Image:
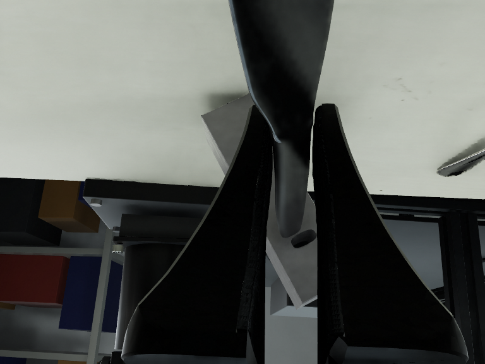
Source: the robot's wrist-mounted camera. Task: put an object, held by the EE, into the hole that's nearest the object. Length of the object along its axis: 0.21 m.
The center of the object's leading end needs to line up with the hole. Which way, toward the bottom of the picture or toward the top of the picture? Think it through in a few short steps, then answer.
Leading end at [290, 231], hole at [303, 238]
Gap along the axis ≈ 4.9 mm
Pushed straight in, it lands at [289, 233]
Its miss has a component of 4.9 px toward the top of the picture
Scale that way ≈ 2.13 px/mm
Offset = 4.9 / 2.13 = 2.3 mm
Answer: down

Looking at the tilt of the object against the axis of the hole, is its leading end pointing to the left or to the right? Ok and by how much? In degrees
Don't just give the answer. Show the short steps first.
Leading end at [290, 231]
50 mm back along its center line: [290, 198]
If it were straight, that would be at [300, 198]
The difference has a component of 9.4 px to the left
At about 2.82 px/mm, that's 9.4 / 2.82 = 3.3 mm
Its rear end leans asin(3.3 / 50) = 4° that way, so its leading end points to the right
Answer: 4° right
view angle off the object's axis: 13°
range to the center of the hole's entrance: 22.5 cm
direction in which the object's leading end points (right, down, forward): [0.09, 0.33, 0.94]
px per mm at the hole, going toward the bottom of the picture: 2.1
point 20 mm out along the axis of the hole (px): [308, 228]
